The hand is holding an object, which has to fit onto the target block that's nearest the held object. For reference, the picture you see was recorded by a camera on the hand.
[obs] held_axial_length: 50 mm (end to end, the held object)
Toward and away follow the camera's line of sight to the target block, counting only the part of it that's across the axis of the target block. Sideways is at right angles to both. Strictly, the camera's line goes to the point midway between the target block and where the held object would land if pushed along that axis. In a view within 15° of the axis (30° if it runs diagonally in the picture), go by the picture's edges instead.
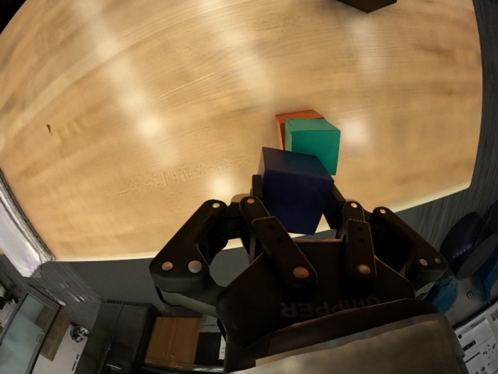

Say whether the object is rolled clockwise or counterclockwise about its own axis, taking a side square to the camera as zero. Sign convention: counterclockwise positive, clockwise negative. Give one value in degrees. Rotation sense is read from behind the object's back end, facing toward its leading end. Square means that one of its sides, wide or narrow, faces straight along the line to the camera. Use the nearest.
-27
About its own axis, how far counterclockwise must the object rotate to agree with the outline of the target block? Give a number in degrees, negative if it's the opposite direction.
+12
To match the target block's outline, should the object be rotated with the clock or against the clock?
against
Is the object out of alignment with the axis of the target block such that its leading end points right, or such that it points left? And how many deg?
1 degree left
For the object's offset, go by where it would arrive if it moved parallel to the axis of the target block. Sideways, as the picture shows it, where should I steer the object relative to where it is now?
Further right
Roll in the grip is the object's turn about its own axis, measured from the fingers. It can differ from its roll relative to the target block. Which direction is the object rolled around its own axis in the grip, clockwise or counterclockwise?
Clockwise
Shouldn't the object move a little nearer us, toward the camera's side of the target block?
Yes
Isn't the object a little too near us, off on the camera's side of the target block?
No
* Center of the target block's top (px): (314, 154)
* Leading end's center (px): (284, 176)
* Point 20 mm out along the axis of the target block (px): (320, 163)
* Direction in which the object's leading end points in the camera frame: [0.02, -0.47, 0.88]
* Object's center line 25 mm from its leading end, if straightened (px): (287, 190)
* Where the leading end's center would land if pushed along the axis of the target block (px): (284, 175)
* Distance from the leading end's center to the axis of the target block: 34.3 mm
